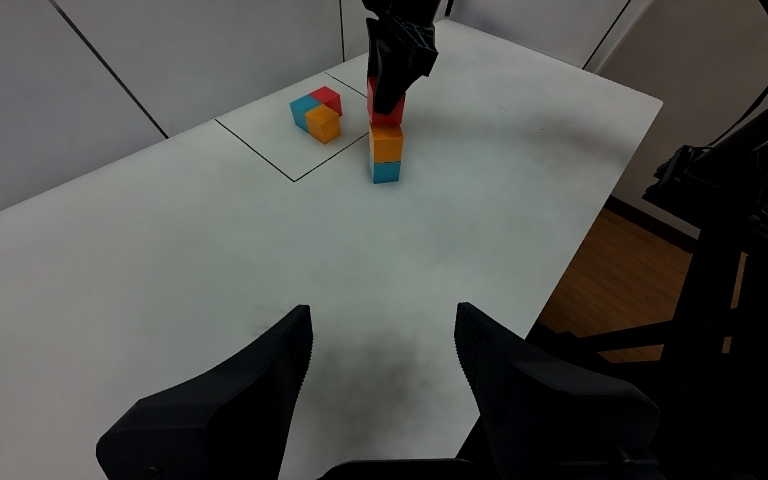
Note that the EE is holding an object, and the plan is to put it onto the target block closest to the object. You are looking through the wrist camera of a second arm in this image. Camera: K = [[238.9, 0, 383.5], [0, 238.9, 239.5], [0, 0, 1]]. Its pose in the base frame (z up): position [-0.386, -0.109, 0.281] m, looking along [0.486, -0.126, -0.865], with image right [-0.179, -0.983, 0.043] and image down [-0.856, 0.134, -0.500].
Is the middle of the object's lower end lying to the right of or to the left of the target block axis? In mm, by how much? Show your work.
Bottom at (383, 116), target block at (386, 128)
Gap along the axis ≈ 3.6 mm
Pushed straight on, it lands at (383, 118)
Its miss has a component of 3.0 px to the left
Scale that way ≈ 0.74 px/mm
Offset = 3.0 / 0.74 = 4.1 mm
Answer: 4.1 mm left

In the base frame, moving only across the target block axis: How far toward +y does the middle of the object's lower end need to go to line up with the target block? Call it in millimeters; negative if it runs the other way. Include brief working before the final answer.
Move to the right ≈ 4.1 mm, along [-0.21, -0.98, 0.00]
Move away from the viewer ≈ -21.9 mm, along [0.98, -0.21, 0.00]
y: 4.1 × -0.98 + -21.9 × -0.21 = 0.6 mm
Answer: 0.6

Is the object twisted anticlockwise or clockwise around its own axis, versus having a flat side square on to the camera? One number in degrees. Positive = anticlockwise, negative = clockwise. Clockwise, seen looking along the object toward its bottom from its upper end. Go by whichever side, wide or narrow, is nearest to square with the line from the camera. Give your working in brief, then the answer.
Across its bottom, its midline runs from (369, 116) to (397, 115)
Square to the camera, that would run from (369, 114) to (398, 117)
So it's rolled about 14° anticlockwise
Answer: 14

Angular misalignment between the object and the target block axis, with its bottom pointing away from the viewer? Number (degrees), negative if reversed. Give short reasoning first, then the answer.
If it were straight, the object would be seen about 57° from end-on
It's seen about 59° from end-on
Its upper end leans 59 - 57 = 2° away from the viewer, so its bottom points toward the viewer
Answer: -2

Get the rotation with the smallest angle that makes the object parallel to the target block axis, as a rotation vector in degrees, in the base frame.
[-3, -1, 0]

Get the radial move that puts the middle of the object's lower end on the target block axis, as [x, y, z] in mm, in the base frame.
[-22.2, 0.6, 0.0]

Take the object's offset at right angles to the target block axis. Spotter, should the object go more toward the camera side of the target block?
Yes

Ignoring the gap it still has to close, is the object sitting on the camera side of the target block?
No

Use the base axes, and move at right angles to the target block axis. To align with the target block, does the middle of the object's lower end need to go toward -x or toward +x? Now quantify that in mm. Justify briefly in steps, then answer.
Move to the right ≈ 4.1 mm, along [-0.21, -0.98, 0.00]
Move away from the viewer ≈ -21.9 mm, along [0.98, -0.21, 0.00]
x: 4.1 × -0.21 + -21.9 × 0.98 = -22.3 mm
Answer: 22.3 mm -x
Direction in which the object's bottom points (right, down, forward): [-0.09, 0.52, 0.85]
